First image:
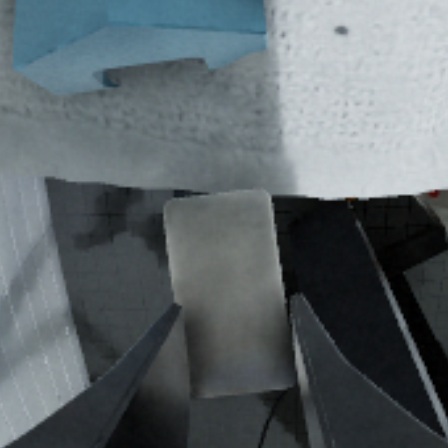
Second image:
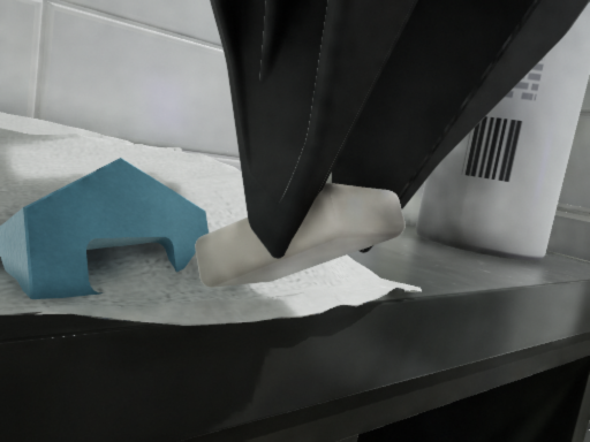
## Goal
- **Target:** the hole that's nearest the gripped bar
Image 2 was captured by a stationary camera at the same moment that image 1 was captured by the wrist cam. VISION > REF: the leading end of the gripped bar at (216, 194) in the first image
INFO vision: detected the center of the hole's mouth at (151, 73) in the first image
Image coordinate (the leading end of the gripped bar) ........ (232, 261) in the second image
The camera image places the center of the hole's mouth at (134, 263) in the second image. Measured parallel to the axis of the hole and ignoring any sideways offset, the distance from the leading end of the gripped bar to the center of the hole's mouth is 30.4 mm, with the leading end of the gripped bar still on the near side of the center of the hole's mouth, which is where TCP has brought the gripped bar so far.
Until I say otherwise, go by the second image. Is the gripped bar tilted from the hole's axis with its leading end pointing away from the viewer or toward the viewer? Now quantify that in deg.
1 deg toward
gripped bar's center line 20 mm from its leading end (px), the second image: (281, 242)
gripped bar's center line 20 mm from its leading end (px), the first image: (227, 277)
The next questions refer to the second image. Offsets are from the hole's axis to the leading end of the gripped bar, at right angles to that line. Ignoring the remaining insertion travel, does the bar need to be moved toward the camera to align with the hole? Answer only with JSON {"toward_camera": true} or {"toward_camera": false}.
{"toward_camera": true}
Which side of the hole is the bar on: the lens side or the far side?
the far side
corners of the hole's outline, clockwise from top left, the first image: (86, 72), (202, 55), (211, 74), (107, 88)
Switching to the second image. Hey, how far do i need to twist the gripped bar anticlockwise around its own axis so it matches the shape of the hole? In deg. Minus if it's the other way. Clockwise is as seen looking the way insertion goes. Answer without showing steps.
1
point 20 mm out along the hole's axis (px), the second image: (169, 249)
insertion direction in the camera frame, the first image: [-0.13, -0.98, 0.18]
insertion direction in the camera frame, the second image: [-0.69, 0.24, 0.68]
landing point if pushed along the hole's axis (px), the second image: (173, 279)
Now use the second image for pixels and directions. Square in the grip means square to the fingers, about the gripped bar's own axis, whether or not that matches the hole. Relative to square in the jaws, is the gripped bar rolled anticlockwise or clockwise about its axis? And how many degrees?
0 deg
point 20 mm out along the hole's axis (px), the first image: (157, 155)
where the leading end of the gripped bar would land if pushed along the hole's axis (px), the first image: (204, 73)
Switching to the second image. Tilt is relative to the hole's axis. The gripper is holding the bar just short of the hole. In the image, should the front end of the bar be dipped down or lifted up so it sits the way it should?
up
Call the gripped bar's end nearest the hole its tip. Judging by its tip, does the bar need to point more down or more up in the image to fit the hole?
up
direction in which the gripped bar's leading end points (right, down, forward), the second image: [-0.69, 0.29, 0.66]
